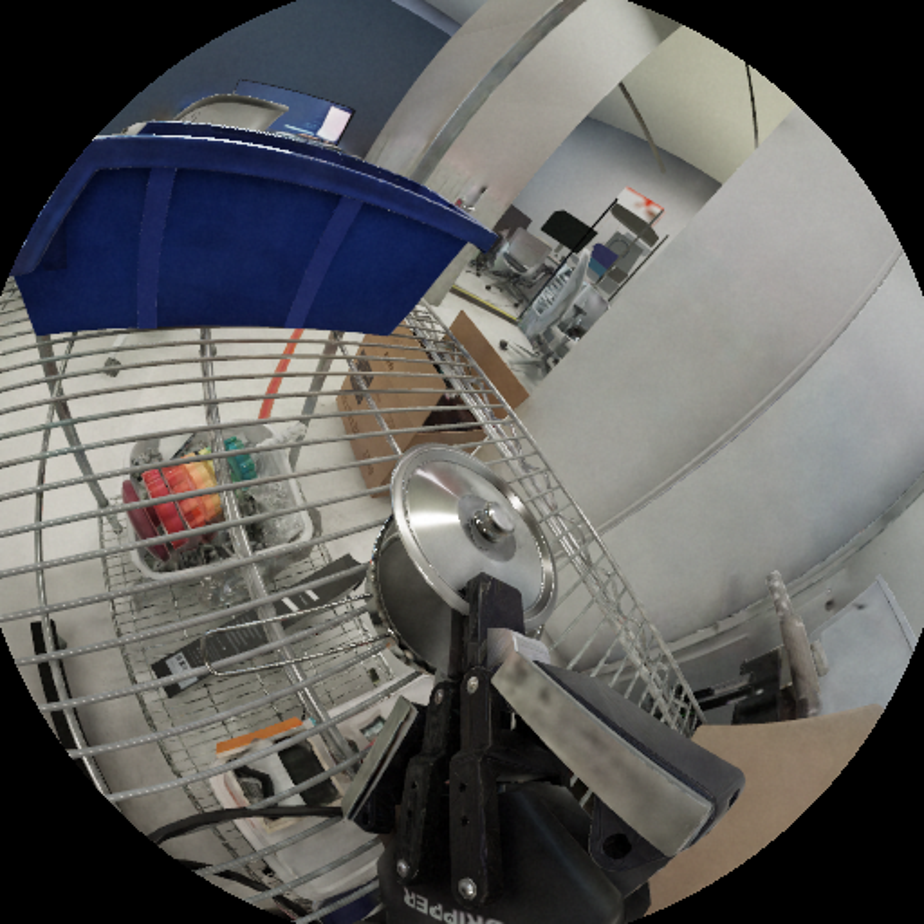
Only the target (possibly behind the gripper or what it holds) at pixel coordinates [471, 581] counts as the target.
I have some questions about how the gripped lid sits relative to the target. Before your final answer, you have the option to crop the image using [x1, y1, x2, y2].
[230, 400, 610, 780]
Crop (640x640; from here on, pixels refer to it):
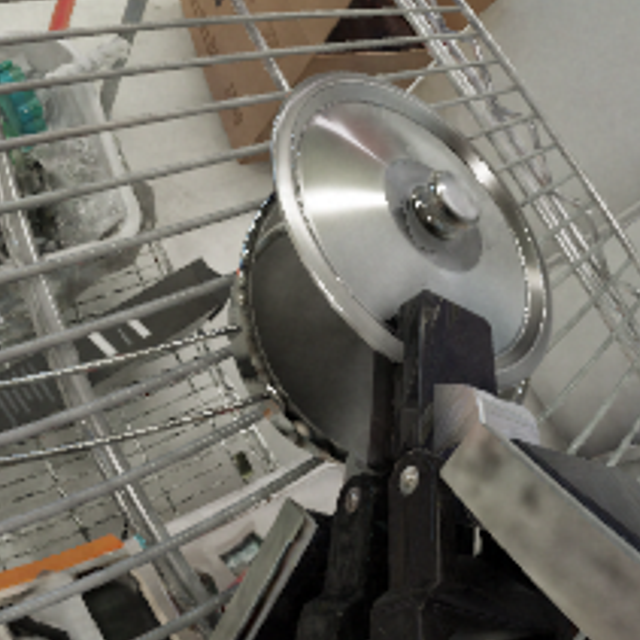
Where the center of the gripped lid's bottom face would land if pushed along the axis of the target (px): [385, 252]
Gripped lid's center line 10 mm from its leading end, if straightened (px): [446, 204]
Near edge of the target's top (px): [274, 397]
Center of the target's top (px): [408, 305]

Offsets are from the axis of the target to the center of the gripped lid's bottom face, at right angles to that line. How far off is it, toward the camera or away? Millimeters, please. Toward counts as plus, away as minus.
-4 mm

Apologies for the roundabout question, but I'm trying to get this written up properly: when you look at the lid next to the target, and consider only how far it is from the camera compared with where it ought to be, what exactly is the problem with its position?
It's too far from the camera
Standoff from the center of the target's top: 20 mm
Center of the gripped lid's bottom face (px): [424, 222]

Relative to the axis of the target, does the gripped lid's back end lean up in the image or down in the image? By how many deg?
Up, 1°

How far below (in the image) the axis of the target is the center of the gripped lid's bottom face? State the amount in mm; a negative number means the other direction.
-16
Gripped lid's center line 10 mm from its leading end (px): [449, 202]

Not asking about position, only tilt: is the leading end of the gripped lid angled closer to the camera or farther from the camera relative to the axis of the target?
Closer
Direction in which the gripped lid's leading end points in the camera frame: [-0.63, 0.62, 0.46]
